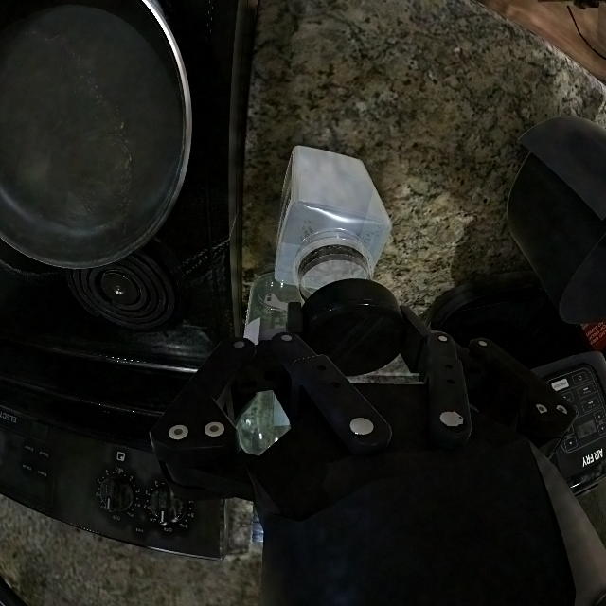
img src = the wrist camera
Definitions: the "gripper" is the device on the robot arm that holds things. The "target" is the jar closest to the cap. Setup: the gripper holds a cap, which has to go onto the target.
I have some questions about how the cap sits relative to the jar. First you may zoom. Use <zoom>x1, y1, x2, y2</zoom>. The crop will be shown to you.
<zoom>240, 160, 440, 360</zoom>
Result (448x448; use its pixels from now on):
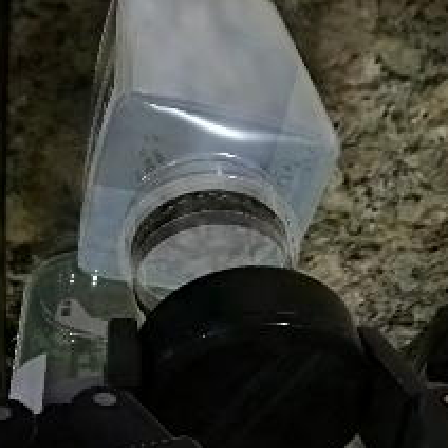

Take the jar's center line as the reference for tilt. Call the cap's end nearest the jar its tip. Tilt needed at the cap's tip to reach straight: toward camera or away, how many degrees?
Toward, 6°

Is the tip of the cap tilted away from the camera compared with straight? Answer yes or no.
yes

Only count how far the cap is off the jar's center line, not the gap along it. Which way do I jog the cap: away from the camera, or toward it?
away

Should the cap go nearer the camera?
No

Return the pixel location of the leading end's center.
(245, 355)

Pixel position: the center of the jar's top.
(214, 287)

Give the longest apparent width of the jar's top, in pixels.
170

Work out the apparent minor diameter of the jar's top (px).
123

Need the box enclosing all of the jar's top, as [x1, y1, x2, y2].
[128, 220, 298, 344]

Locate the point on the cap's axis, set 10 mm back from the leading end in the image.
(251, 385)

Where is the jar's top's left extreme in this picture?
(129, 299)

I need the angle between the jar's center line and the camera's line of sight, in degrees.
44

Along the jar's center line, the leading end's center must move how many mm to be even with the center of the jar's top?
34 mm

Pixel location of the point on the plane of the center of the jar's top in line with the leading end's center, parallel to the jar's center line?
(231, 262)
